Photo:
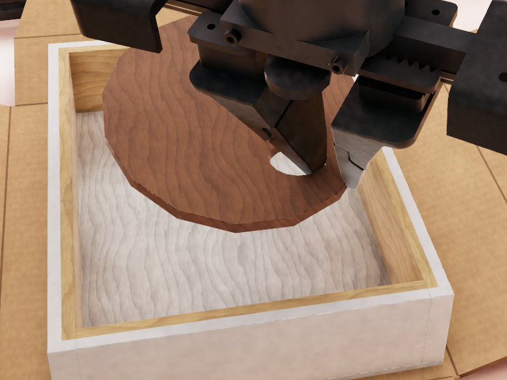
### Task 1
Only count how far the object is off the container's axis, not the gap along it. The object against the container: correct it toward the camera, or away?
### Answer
toward the camera

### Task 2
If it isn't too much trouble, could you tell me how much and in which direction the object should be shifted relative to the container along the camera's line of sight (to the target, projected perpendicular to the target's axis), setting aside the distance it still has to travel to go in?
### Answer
3.6 mm toward the camera

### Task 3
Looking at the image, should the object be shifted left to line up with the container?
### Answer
Yes

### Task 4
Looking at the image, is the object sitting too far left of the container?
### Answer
No
